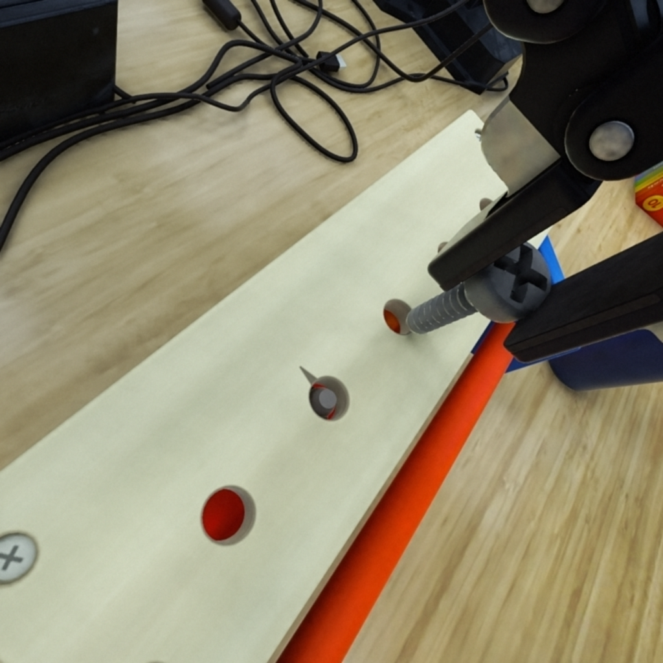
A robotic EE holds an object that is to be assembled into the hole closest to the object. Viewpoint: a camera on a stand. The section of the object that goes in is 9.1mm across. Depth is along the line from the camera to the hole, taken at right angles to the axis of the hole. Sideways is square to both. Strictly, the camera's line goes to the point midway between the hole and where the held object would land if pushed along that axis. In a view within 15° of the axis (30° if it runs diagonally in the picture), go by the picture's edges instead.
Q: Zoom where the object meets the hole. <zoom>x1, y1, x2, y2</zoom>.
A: <zoom>350, 240, 510, 400</zoom>
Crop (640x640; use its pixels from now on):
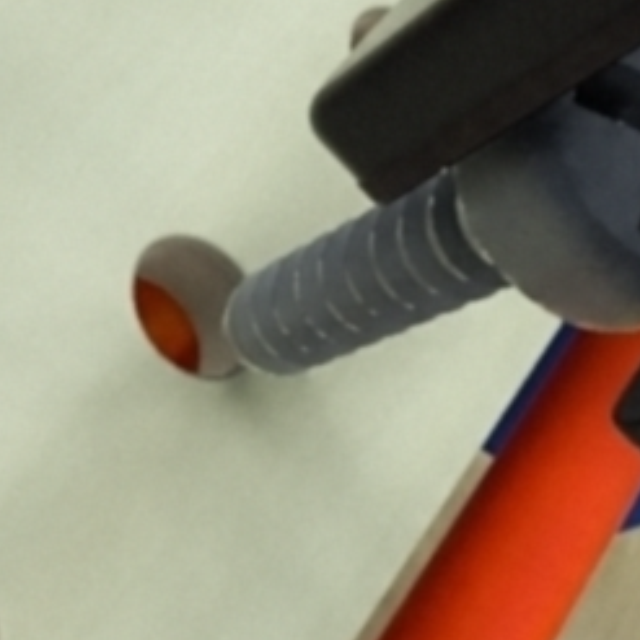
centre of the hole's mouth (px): (197, 305)
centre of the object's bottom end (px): (251, 334)
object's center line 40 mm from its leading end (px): (568, 185)
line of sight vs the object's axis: 32.2°
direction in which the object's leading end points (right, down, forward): [-0.31, 0.21, 0.92]
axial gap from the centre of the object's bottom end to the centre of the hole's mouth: 3 mm
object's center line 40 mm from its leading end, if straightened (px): (627, 117)
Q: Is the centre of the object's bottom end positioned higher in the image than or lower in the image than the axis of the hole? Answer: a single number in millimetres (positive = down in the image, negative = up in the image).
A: 4
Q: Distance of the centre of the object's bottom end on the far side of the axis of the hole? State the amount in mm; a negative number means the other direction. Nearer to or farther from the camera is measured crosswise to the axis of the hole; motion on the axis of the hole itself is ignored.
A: 1
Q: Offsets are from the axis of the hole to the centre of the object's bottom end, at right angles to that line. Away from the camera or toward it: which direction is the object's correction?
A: Toward the camera.
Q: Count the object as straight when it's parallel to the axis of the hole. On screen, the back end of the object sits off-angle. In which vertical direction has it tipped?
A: Down
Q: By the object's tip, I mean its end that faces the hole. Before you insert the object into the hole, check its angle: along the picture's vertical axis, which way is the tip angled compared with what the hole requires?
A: Up
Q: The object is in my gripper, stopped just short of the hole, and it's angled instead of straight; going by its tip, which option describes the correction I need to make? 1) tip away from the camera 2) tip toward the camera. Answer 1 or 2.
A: 2
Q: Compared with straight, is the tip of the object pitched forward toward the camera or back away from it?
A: The tip is pitched back away from the camera.
